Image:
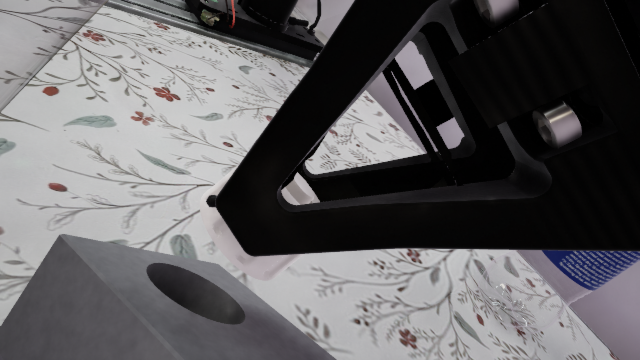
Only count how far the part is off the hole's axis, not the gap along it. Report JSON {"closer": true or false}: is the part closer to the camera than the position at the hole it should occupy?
{"closer": true}

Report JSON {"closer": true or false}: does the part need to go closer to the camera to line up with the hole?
{"closer": false}

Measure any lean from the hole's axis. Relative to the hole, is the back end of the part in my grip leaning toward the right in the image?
Yes

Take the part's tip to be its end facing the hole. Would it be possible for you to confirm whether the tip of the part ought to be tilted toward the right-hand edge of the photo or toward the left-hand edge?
It ought to be tilted toward the right-hand edge.

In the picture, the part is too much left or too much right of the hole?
Too much right

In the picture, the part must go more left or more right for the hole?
More left

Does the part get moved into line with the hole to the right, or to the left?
left

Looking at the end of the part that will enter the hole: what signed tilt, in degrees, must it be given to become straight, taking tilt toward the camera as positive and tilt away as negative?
18.5°
